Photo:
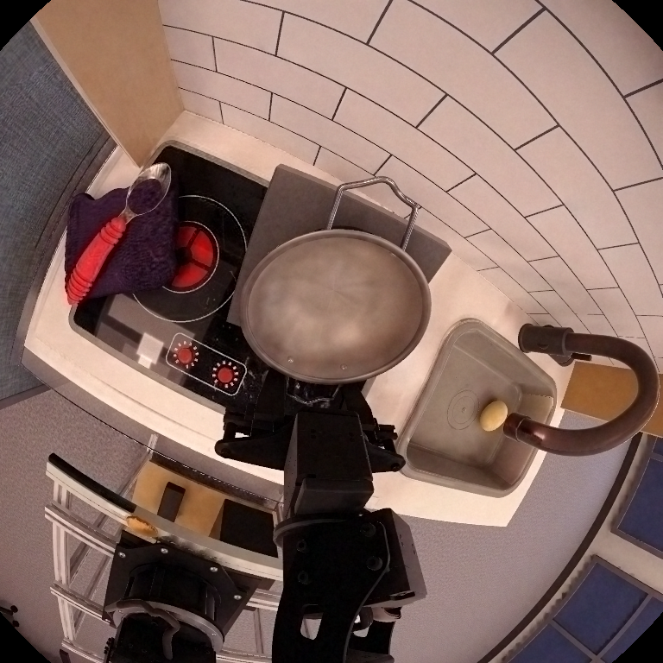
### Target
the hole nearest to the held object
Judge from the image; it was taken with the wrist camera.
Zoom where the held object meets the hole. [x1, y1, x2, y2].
[170, 110, 430, 370]
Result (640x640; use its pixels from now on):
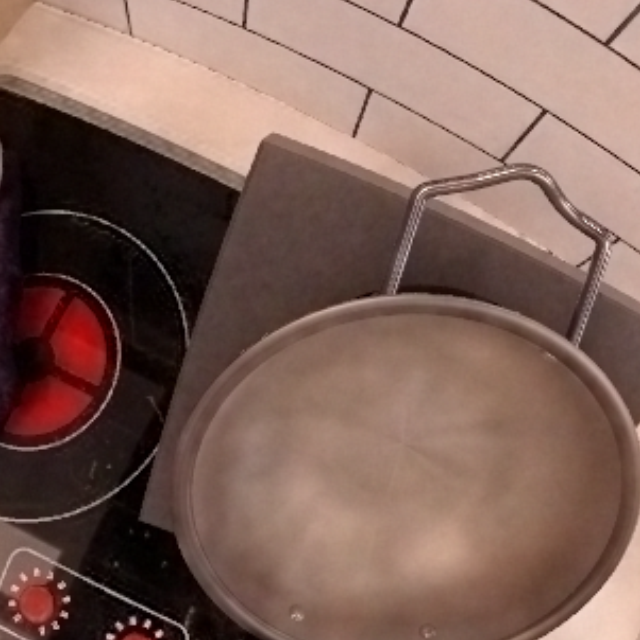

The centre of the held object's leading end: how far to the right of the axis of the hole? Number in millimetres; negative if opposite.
-4.3

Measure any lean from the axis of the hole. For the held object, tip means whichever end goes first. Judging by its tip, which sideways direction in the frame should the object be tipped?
Right

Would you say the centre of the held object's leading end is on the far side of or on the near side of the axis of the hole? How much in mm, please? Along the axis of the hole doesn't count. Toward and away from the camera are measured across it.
Near side, 5.8 mm

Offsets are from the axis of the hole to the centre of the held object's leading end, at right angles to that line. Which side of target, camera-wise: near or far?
Near.
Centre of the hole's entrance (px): (421, 421)
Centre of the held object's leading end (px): (403, 441)
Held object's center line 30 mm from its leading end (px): (409, 520)
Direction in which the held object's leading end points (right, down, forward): [-0.04, -0.65, 0.76]
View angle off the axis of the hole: 30°
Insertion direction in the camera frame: [0.05, -0.64, 0.77]
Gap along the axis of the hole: 20.0 mm
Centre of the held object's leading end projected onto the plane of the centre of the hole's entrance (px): (406, 401)
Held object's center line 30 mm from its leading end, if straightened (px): (397, 518)
